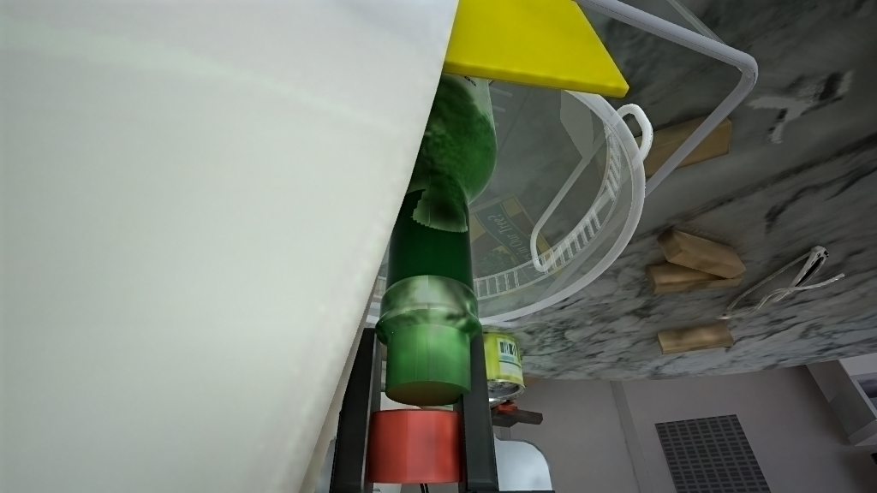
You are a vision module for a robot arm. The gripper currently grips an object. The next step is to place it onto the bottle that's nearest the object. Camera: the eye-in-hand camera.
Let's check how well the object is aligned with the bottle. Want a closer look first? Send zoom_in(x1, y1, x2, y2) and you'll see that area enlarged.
zoom_in(340, 323, 510, 493)
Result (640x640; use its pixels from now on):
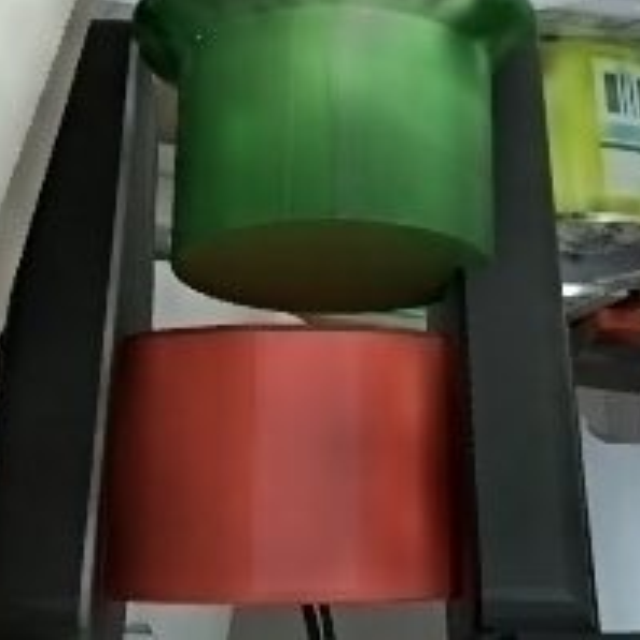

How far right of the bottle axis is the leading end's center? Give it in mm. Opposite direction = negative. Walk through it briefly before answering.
Leading end at (289, 343), bottle at (332, 272)
Gap along the axis ≈ 2.2 mm
Pushed straight on, it lands at (290, 309)
Its miss has a component of 41.1 px left
Scale that way ≈ 15.37 px/mm
Offset = 41.1 / 15.37 = 2.7 mm
Answer: -2.7

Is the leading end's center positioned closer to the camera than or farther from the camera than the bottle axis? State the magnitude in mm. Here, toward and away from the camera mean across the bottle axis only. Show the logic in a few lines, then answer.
Leading end at (289, 343), bottle at (332, 272)
Gap along the axis ≈ 2.2 mm
Pushed straight on, it lands at (290, 309)
Its miss has a component of 37.2 px farther from the camera
Scale that way ≈ 4.39 px/mm
Offset = 37.2 / 4.39 = 8.5 mm
Answer: 8.5 mm farther

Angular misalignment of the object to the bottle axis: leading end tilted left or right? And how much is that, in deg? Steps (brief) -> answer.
Leading end at (289, 343)
10 mm back along its center line: (286, 515)
If it were straight, that would be at (285, 513)
The difference has a component of 1.0 px right
At about 15.98 px/mm, that's 1.0 / 15.98 = 0.1 mm
Its back end leans asin(0.1 / 10) = 1° that way, so its leading end points left
Answer: 1° left

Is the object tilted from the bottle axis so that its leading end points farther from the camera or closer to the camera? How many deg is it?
8° closer
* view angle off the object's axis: 84°
